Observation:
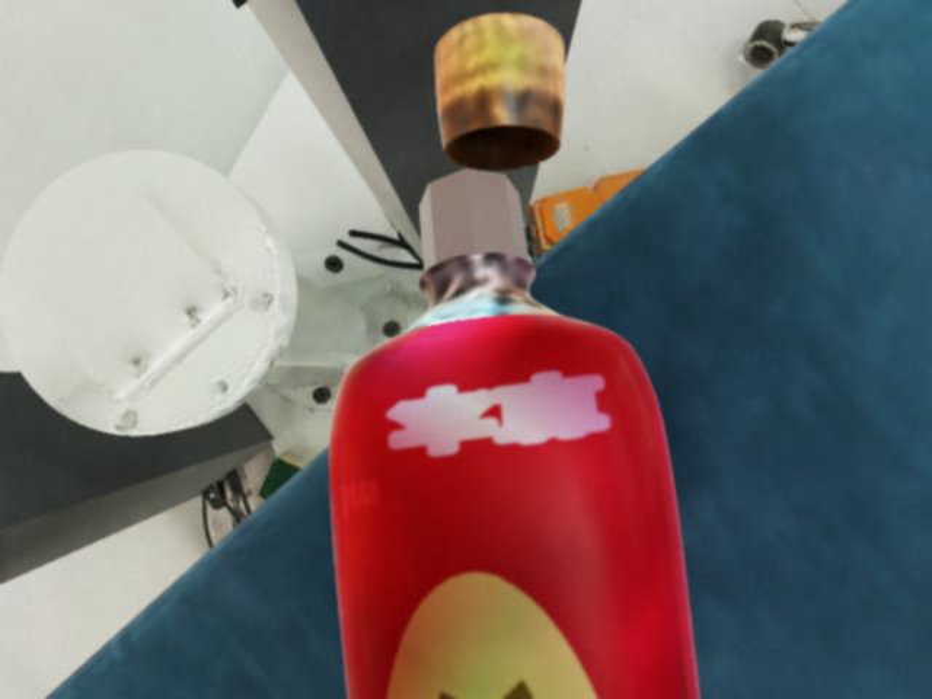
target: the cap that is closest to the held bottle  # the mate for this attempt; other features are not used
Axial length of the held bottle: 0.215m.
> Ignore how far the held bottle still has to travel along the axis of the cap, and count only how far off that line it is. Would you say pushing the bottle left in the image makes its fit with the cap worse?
Yes

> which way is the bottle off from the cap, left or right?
left

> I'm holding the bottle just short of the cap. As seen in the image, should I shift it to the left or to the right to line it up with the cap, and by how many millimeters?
To the right, 8 mm

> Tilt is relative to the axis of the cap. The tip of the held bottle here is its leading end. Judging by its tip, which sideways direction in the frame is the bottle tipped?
Left

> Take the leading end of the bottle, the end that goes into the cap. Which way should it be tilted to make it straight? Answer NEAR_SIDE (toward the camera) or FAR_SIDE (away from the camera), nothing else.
NEAR_SIDE

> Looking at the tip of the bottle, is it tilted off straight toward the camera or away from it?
Away

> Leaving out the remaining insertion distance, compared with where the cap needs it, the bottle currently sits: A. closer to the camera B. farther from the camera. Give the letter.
B

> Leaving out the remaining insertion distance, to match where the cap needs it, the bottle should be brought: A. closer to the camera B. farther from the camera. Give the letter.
A
